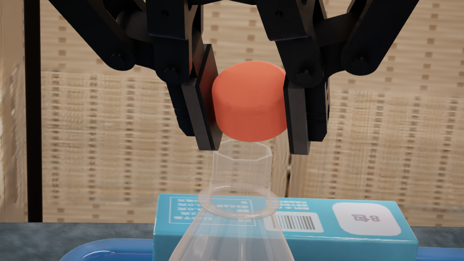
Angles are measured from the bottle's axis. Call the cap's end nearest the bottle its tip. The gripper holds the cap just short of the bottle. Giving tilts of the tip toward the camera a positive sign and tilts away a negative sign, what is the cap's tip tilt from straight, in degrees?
-24°

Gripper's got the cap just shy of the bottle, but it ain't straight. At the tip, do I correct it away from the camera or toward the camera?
Toward

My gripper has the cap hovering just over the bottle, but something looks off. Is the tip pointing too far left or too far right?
Too far right.

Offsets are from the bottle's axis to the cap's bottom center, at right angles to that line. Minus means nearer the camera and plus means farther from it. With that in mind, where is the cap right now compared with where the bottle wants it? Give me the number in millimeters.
-3.4 mm

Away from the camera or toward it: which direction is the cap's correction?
Away from the camera.

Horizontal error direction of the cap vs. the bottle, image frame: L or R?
R

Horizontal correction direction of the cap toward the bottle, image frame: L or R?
L

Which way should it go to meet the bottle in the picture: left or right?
Left
